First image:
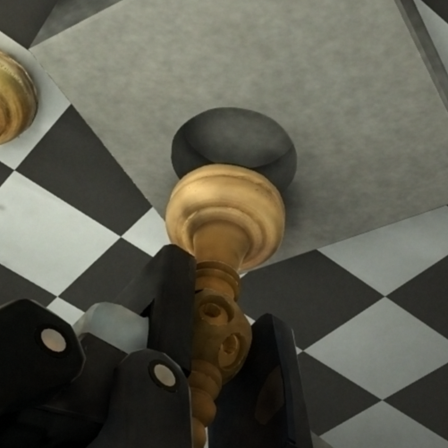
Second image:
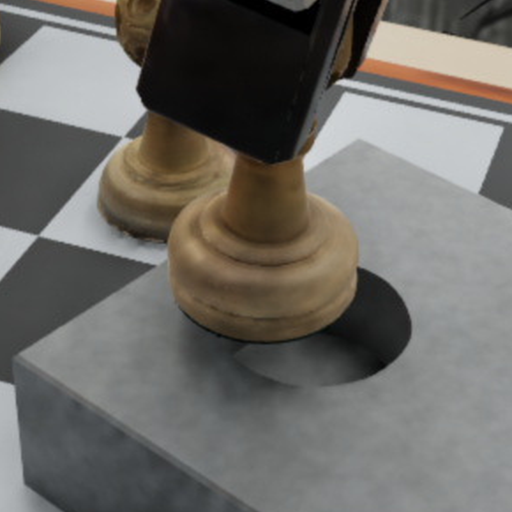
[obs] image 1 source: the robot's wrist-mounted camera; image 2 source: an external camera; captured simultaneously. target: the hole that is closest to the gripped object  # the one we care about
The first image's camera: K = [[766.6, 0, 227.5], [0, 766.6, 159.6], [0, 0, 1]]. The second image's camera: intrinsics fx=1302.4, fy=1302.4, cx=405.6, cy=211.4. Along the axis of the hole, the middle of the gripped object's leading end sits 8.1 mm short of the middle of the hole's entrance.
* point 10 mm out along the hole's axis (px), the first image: (229, 185)
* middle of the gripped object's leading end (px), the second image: (261, 284)
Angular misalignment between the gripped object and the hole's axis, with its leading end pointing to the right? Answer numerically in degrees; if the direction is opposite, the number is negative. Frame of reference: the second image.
-1
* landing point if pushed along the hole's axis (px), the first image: (230, 186)
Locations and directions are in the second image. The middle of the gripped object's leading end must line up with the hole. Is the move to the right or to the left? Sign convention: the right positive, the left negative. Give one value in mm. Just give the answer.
8
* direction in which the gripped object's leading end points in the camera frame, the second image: [-0.11, 0.82, 0.56]
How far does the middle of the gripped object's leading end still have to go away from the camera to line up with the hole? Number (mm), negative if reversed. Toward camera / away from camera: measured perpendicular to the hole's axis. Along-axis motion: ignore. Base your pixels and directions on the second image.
3
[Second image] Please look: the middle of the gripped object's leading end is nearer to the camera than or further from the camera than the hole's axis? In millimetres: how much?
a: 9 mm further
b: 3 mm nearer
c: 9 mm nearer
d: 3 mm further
b
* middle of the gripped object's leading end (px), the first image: (227, 207)
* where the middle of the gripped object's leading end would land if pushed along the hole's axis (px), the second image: (259, 325)
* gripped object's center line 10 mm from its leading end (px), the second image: (265, 230)
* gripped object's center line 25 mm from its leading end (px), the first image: (216, 280)
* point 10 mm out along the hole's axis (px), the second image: (316, 266)
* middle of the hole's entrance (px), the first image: (233, 160)
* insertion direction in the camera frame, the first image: [0.09, -0.60, 0.79]
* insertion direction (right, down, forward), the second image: [-0.10, 0.81, 0.57]
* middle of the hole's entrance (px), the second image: (312, 317)
